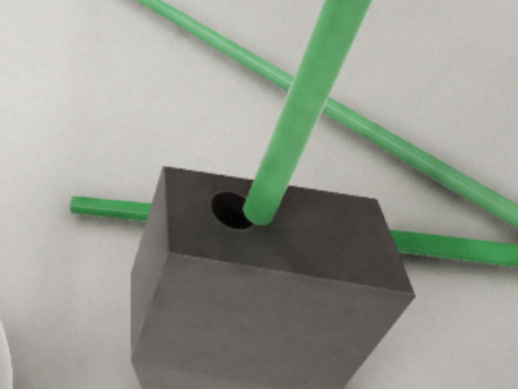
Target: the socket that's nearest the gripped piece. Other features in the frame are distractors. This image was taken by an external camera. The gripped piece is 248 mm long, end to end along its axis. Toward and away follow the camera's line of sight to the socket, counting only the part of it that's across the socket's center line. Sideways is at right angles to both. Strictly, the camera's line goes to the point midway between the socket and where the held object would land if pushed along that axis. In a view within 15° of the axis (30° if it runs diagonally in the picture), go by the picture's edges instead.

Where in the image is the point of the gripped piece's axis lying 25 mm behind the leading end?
(281, 156)
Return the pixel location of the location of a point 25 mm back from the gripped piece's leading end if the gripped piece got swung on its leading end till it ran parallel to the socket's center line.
(287, 147)
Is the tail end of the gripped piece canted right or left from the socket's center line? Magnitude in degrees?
1 degree left
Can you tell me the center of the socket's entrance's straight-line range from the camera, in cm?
18.9 cm
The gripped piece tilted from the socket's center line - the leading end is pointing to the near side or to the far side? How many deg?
8 degrees to the far side
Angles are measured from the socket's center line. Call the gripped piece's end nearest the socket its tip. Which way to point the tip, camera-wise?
Toward the camera.
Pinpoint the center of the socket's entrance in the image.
(233, 210)
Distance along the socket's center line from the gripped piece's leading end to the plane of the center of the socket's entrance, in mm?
1.5 mm
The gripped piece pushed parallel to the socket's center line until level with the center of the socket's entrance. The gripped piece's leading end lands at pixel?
(256, 215)
